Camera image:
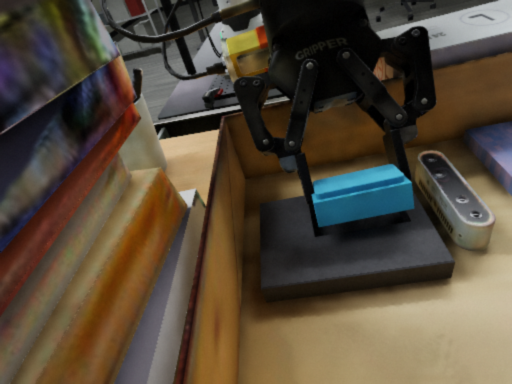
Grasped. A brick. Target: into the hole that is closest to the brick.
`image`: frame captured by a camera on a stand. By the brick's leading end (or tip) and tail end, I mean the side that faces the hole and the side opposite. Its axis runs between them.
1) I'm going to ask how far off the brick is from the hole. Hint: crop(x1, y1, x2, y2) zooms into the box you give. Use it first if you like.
crop(270, 120, 500, 350)
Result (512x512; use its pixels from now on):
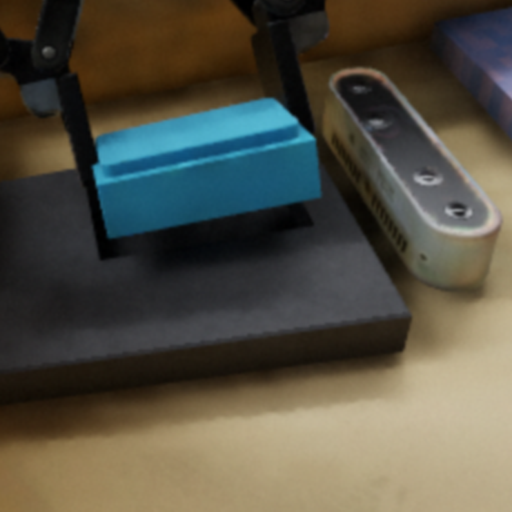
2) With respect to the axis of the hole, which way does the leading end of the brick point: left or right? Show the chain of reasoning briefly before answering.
Leading end at (200, 197)
20 mm back along its center line: (191, 141)
If it were straight, that would be at (198, 151)
The difference has a component of 6.6 px left
At about 3.36 px/mm, that's 6.6 / 3.36 = 2.0 mm
Its tail end leans asin(2.0 / 20) = 6° that way, so its leading end points right
Answer: Right
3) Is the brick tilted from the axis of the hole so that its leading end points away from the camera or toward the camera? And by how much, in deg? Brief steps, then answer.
If it were straight, the brick would be seen about 45° from end-on
It's seen about 63° from end-on
Its tail end leans 63 - 45 = 18° away from the camera, so its leading end points toward the camera
Answer: Toward, 18°
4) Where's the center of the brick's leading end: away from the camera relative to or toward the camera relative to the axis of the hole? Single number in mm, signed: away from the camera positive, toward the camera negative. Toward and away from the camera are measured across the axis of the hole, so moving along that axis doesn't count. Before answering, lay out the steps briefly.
Leading end at (200, 197), hole at (191, 204)
Gap along the axis ≈ 11.7 mm
Pushed straight in, it lands at (202, 221)
Its miss has a component of 17.5 px toward the camera
Scale that way ≈ 2.12 px/mm
Offset = 17.5 / 2.12 = 8.3 mm
Answer: -8.3
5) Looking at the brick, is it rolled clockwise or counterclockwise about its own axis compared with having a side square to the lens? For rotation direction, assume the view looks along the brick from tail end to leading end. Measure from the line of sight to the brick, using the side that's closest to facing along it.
Counterclockwise
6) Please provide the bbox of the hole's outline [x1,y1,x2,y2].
[85, 152, 314, 260]
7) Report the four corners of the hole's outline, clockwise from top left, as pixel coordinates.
(85, 186), (276, 152), (314, 225), (99, 260)
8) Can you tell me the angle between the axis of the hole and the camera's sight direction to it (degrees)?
45°
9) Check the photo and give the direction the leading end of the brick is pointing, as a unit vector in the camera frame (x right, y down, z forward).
[0.26, 0.90, 0.34]
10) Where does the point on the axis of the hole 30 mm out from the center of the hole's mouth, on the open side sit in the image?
(187, 138)
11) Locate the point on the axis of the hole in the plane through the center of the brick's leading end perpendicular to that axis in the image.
(189, 180)
